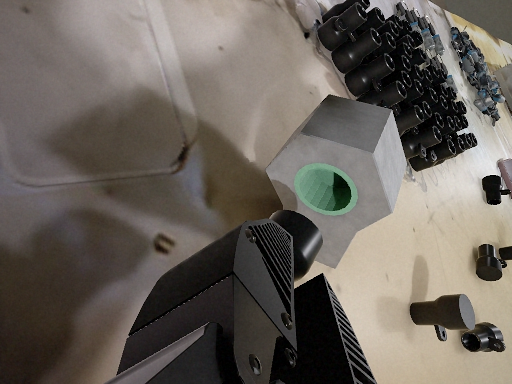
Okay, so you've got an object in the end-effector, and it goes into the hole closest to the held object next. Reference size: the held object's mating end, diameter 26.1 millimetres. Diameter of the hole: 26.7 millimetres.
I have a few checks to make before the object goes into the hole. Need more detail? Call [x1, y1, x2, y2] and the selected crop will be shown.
[250, 140, 390, 280]
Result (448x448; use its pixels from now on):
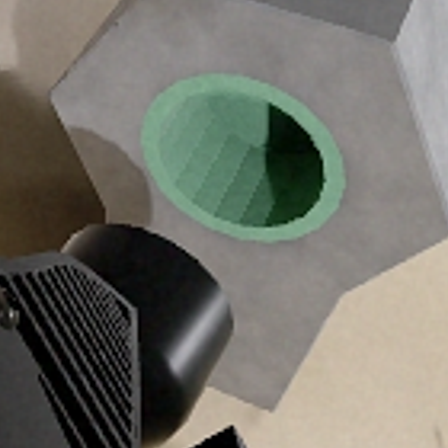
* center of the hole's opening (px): (238, 161)
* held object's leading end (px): (144, 296)
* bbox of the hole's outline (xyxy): [157, 90, 325, 227]
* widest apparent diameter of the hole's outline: 174 px
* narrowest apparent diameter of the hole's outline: 126 px
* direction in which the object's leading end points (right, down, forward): [0.50, -0.59, 0.63]
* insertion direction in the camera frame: [0.45, -0.61, 0.65]
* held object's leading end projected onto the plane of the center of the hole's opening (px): (218, 162)
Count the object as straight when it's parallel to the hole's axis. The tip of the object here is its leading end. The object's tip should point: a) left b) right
a
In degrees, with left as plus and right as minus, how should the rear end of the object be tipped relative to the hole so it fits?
-3°
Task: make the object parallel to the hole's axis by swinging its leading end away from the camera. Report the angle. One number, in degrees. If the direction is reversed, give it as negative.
1
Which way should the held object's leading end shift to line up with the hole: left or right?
right
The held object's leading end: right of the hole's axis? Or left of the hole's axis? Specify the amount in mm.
left, 2.7 mm
